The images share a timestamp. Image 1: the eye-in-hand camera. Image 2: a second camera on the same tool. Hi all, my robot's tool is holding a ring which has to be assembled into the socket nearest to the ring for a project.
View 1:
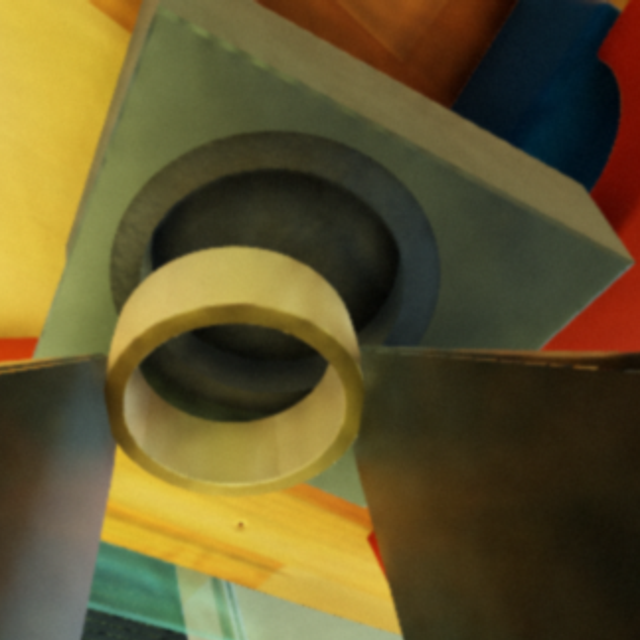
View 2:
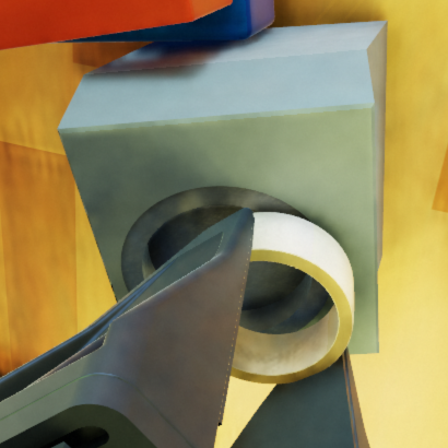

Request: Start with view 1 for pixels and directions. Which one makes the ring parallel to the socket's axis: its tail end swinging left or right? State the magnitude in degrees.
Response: 6° left

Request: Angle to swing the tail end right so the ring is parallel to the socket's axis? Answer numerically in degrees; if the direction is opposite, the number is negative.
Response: -6

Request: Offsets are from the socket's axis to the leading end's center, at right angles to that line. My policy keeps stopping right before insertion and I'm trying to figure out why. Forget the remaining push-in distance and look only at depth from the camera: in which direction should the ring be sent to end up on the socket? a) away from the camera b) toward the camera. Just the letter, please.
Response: b

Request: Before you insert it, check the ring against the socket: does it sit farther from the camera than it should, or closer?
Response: Farther
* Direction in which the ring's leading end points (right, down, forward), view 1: [0.05, -0.67, 0.74]

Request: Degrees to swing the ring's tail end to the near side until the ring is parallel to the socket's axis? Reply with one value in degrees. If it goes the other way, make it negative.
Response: -1
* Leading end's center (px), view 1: [232, 351]
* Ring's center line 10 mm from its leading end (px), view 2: [267, 307]
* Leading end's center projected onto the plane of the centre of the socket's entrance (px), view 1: [234, 341]
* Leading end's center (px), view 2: [271, 282]
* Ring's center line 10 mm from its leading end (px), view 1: [233, 391]
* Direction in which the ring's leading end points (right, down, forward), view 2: [0.08, -0.60, 0.79]
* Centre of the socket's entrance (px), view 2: [227, 274]
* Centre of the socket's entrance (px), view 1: [268, 295]

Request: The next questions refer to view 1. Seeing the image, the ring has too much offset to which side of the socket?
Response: The left

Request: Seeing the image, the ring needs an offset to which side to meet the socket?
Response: The right
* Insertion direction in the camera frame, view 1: [0.15, -0.67, 0.73]

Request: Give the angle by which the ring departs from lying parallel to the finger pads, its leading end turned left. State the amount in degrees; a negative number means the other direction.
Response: -1
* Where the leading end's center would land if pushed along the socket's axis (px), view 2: [271, 274]
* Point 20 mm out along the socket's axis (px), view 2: [220, 332]
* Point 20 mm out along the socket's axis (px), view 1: [259, 376]

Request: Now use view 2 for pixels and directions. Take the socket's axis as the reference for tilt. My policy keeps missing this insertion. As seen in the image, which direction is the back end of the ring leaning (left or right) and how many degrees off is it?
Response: Left, 4 degrees
